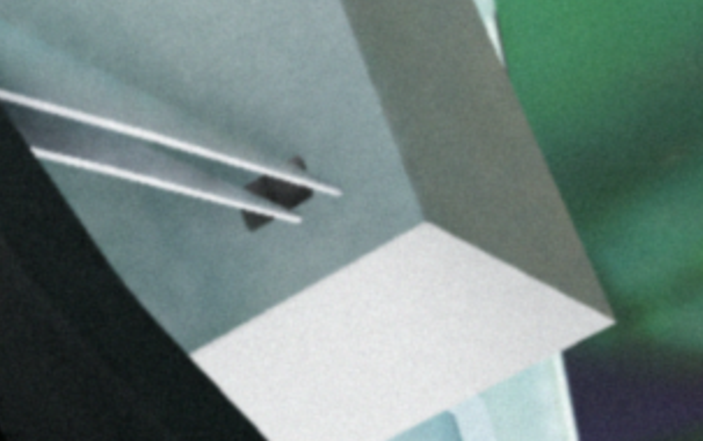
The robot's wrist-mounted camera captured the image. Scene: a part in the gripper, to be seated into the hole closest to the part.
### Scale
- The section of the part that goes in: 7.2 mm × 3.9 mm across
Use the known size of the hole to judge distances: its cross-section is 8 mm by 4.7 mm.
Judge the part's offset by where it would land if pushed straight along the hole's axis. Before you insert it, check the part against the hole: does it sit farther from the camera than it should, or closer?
Closer
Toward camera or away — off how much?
7.4 mm toward the camera.
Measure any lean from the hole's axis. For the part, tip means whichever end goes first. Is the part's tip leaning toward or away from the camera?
It's leaning toward the camera.
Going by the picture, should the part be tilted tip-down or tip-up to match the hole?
tip-down
